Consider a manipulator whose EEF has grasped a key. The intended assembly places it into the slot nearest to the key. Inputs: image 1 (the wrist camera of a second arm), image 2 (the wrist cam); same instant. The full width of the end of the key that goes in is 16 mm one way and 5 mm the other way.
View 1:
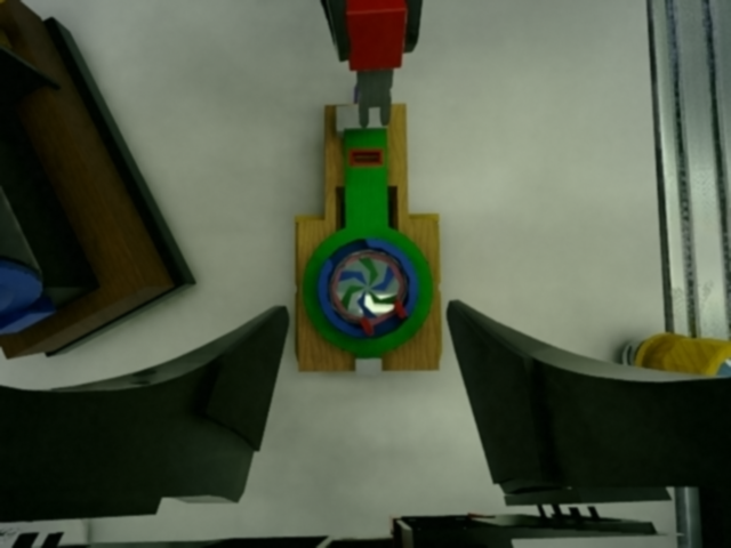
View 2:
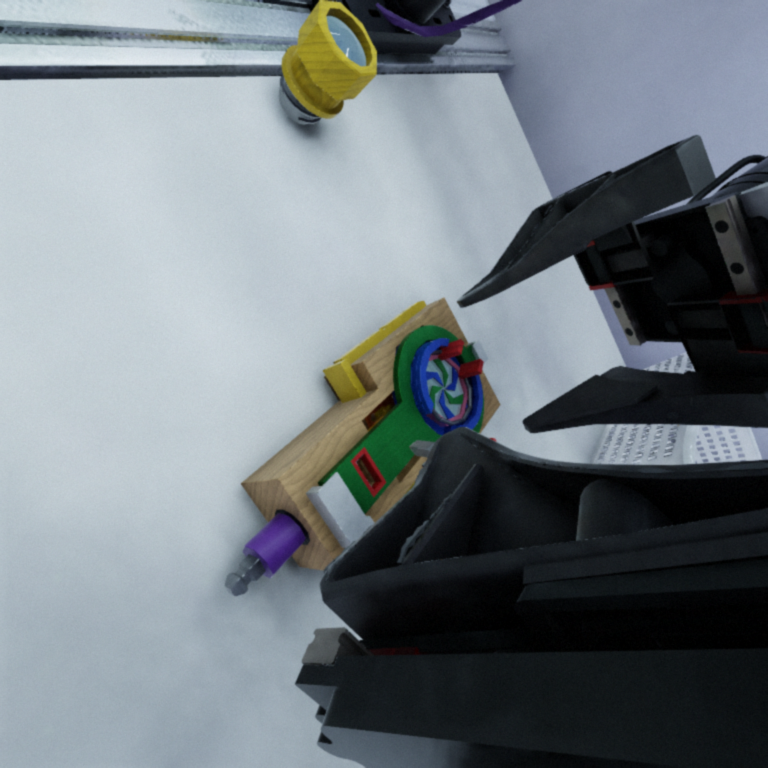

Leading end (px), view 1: (374, 125)

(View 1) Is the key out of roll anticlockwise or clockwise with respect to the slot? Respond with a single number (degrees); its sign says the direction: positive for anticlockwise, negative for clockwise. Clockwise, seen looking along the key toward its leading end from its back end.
+3

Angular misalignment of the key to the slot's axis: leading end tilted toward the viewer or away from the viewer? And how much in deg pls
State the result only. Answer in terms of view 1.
Toward, 17°
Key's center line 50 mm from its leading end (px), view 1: (375, 9)
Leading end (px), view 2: (418, 456)
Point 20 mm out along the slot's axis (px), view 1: (365, 141)
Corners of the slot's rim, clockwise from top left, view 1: (352, 152), (379, 152), (379, 162), (352, 162)
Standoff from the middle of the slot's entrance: 37.2 mm
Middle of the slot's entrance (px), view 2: (369, 471)
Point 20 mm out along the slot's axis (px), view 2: (396, 468)
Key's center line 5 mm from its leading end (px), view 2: (424, 457)
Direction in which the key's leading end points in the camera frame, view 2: [-0.49, 0.05, 0.87]
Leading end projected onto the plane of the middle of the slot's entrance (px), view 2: (364, 463)
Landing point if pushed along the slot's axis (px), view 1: (373, 158)

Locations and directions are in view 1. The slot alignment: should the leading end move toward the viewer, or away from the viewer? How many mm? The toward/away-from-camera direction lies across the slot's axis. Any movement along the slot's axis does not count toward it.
Away, 0.4 mm
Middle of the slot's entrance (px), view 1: (365, 157)
